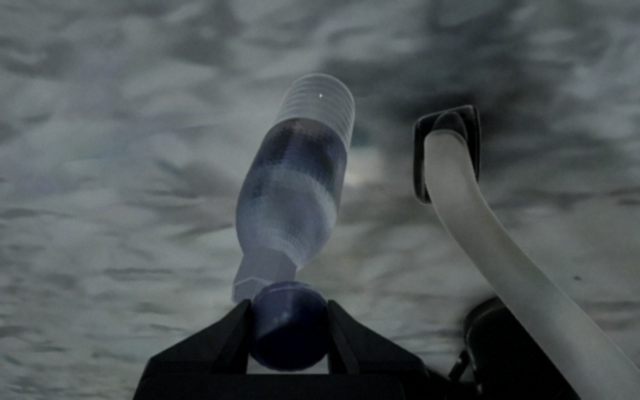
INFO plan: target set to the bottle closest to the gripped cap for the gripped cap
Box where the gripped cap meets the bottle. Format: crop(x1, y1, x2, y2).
crop(150, 150, 400, 400)
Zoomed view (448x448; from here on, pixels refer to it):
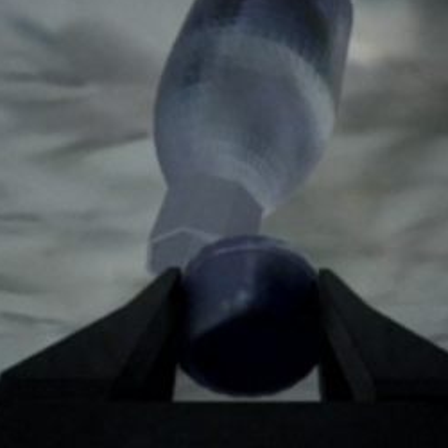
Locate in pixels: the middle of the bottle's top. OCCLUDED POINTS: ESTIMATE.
[196, 266]
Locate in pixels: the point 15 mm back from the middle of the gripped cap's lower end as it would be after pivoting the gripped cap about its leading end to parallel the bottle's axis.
[238, 326]
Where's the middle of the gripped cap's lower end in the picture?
[250, 278]
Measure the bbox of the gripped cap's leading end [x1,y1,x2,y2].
[183, 230, 316, 322]
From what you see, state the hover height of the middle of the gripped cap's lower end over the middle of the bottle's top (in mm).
10
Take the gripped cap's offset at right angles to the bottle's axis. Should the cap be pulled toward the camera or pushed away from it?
pushed
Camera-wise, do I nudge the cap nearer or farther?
farther
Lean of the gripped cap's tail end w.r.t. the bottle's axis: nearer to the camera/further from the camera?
nearer
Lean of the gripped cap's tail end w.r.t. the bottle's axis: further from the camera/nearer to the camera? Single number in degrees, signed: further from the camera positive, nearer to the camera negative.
-3.0
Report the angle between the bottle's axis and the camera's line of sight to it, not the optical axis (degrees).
50.0
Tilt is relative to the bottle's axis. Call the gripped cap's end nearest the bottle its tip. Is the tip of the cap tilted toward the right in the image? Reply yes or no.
no
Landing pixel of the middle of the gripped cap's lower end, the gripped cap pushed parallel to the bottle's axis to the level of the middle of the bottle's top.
[257, 249]
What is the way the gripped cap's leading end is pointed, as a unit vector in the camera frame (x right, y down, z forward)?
[-0.03, -0.58, 0.81]
